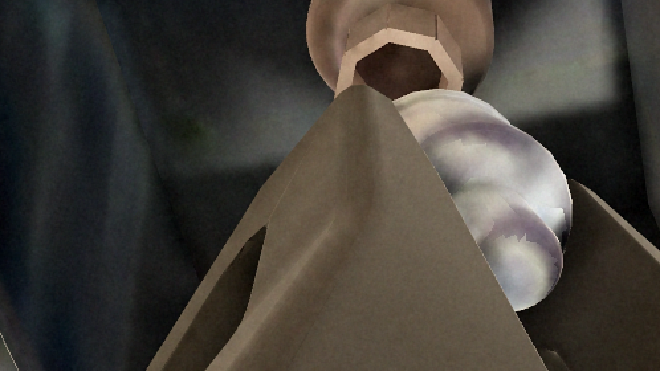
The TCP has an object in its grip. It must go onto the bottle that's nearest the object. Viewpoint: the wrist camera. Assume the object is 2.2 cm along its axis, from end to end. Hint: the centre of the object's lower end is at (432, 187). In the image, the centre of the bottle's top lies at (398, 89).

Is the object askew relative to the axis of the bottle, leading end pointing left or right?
left
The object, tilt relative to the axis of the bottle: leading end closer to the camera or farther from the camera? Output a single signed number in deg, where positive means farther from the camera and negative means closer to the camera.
13.9
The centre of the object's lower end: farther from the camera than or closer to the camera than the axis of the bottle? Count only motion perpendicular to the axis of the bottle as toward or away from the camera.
farther
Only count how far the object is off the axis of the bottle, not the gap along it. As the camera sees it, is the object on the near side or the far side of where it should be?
the far side
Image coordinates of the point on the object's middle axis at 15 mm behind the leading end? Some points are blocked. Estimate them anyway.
(487, 240)
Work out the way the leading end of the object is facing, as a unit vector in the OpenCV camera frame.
[-0.23, -0.19, 0.95]
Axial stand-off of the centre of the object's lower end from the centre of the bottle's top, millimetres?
15.3 mm
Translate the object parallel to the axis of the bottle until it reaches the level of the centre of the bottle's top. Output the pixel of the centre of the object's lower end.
(432, 115)
